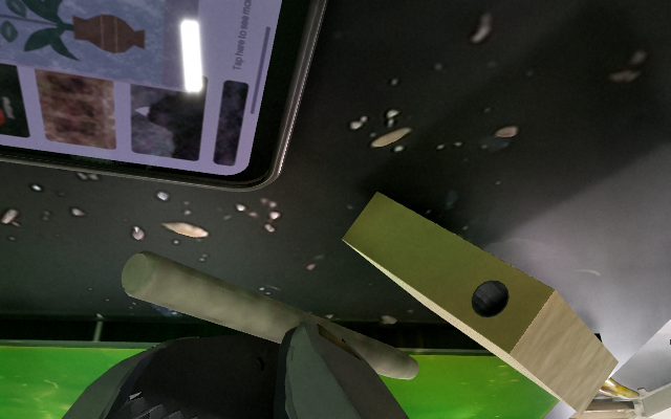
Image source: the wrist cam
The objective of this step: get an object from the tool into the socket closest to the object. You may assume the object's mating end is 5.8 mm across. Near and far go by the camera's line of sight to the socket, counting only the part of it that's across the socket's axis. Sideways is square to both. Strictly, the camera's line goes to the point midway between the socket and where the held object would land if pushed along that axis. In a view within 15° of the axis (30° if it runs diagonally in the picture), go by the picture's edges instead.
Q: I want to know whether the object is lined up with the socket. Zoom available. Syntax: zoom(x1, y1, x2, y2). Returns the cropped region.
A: zoom(310, 189, 540, 419)
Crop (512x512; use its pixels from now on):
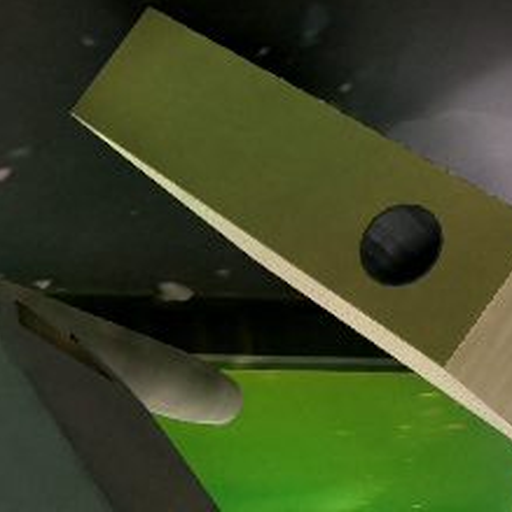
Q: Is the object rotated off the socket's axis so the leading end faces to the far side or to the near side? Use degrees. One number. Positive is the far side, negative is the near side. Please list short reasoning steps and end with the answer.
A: Leading end at (231, 403)
20 mm back along its center line: (113, 362)
If it were straight, that would be at (111, 325)
The difference has a component of 22.3 px to the near side
At about 9.6 px/mm, that's 22.3 / 9.6 = 2.3 mm
Its tail end leans asin(2.3 / 20) = 7° that way, so its leading end points to the far side
Answer: 7
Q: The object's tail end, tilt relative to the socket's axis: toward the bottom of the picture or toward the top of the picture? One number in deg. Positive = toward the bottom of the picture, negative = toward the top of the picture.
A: 6
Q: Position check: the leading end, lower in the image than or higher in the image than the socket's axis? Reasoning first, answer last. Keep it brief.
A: Leading end at (231, 403), socket at (400, 244)
Gap along the axis ≈ 11.1 mm
Pushed straight in, it lands at (287, 440)
Its miss has a component of 223.2 px toward the bottom of the picture
Scale that way ≈ 10.28 px/mm
Offset = 223.2 / 10.28 = 21.7 mm
Answer: lower
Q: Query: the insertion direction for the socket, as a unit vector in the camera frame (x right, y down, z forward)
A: [0.57, 0.48, 0.67]
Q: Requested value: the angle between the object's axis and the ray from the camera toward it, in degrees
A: 30
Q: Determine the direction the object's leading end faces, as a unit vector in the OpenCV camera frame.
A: [0.57, 0.35, 0.75]
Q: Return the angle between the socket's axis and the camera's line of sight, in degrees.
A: 34
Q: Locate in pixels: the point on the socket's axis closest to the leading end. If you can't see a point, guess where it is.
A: (350, 198)
